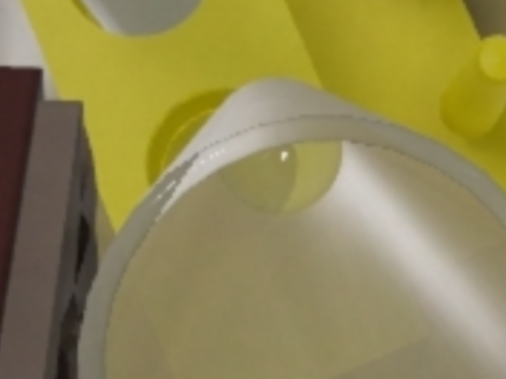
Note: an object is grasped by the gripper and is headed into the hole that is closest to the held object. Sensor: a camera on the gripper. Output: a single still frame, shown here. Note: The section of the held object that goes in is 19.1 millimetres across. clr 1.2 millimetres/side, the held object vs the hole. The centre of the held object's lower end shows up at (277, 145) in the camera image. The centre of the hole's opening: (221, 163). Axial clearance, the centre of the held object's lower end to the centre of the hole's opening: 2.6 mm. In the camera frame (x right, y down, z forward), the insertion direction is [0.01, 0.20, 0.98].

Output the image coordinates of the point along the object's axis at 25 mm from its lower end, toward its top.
(279, 154)
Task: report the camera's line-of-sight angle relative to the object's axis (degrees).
3
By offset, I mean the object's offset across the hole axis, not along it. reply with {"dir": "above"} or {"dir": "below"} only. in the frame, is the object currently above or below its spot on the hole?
{"dir": "above"}
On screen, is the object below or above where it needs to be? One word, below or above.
above
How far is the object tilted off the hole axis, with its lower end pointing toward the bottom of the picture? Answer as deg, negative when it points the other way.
-8
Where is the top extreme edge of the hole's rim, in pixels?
(222, 87)
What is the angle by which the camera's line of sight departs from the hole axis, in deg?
6
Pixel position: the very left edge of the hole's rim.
(144, 163)
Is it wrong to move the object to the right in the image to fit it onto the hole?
Yes
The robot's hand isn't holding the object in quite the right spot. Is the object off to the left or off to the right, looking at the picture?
It's off to the right.
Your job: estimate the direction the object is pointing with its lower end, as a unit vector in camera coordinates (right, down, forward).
[-0.03, 0.07, 1.00]
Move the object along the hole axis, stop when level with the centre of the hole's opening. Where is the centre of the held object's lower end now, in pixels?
(278, 147)
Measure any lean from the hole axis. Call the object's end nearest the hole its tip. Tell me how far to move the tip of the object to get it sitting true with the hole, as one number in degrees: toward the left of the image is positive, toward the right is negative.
-2°
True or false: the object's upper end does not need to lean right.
true
